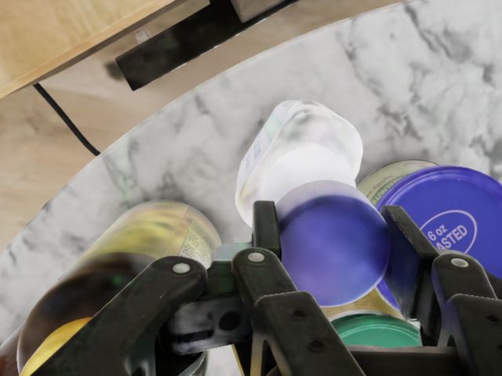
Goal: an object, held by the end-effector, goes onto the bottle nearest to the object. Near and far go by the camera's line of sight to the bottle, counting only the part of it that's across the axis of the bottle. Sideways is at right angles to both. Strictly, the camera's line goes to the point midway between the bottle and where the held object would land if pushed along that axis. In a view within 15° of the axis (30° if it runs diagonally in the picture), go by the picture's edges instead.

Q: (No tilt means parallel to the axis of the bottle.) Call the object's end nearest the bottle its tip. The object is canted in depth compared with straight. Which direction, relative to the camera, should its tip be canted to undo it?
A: Away from the camera

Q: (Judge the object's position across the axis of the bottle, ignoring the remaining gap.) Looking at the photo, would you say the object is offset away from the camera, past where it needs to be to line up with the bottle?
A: Yes
